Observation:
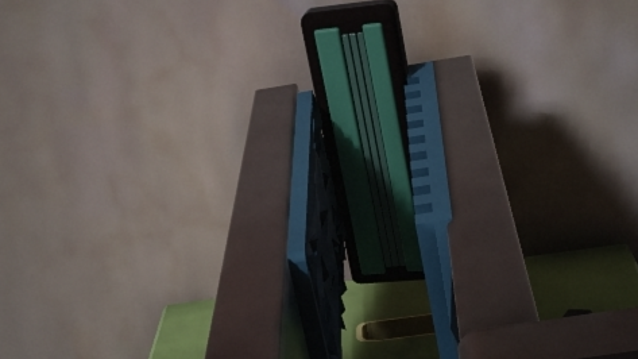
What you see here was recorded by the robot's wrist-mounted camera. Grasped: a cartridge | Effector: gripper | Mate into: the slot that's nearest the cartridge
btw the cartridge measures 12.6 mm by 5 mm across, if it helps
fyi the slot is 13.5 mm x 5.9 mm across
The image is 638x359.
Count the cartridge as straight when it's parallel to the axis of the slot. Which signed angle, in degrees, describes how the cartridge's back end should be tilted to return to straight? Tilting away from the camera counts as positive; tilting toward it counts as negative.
+4°
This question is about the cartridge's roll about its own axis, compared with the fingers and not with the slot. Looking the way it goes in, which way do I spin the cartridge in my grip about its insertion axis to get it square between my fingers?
Counterclockwise
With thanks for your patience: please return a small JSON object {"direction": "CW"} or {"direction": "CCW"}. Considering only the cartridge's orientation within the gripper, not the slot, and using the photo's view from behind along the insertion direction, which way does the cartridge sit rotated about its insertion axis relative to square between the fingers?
{"direction": "CW"}
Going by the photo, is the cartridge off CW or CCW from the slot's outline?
It's off 11° CW.
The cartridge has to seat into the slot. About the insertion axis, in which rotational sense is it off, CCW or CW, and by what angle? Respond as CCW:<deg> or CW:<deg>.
CW:11
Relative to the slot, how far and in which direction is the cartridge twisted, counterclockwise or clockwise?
It's twisted 11° clockwise.
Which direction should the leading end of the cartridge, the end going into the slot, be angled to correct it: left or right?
left
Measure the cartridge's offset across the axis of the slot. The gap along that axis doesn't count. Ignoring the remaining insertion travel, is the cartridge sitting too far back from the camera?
Yes.
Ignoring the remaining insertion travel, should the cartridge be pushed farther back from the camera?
No.
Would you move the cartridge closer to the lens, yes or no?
Yes
